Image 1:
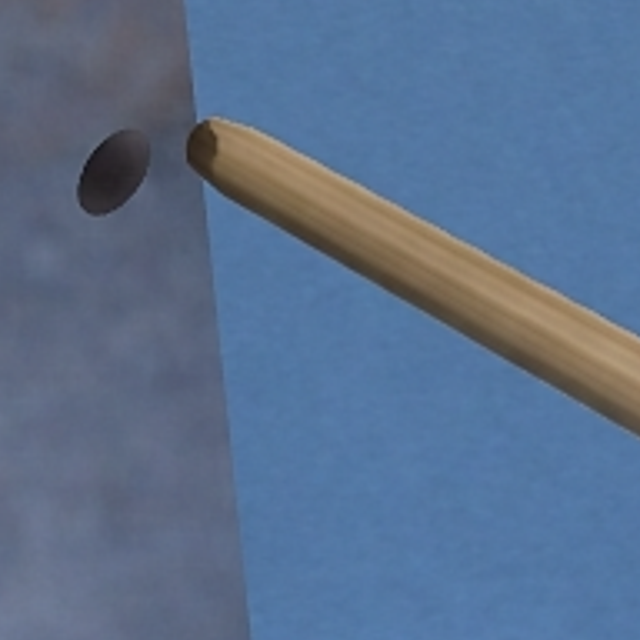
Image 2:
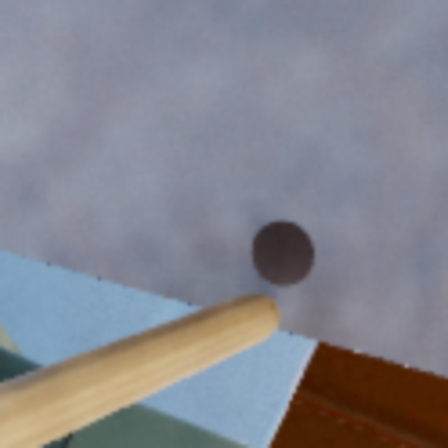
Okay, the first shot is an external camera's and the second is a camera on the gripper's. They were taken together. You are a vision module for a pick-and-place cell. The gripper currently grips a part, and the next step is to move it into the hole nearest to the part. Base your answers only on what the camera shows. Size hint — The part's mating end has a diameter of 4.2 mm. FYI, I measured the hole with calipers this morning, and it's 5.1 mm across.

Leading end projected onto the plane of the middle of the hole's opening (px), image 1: [181, 127]
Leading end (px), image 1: [197, 138]
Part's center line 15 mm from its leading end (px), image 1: [416, 262]
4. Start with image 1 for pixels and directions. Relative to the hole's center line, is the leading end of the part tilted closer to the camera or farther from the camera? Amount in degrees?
1.1° closer
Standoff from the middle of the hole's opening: 1.2 mm
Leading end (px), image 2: [263, 313]
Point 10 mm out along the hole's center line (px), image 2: [240, 257]
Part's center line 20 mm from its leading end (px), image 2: [179, 348]
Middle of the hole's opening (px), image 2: [282, 253]
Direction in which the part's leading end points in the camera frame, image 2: [0.50, 0.00, 0.86]
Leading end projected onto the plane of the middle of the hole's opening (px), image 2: [269, 312]
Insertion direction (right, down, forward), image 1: [-0.74, -0.56, 0.37]
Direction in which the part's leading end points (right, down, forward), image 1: [-0.79, -0.49, 0.36]
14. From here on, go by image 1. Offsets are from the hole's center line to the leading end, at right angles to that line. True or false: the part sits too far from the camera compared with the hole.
True
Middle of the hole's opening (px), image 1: [114, 172]
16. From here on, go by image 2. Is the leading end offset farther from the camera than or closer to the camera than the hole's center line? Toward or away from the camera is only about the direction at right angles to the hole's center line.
Farther
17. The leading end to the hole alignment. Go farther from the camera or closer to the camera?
Closer
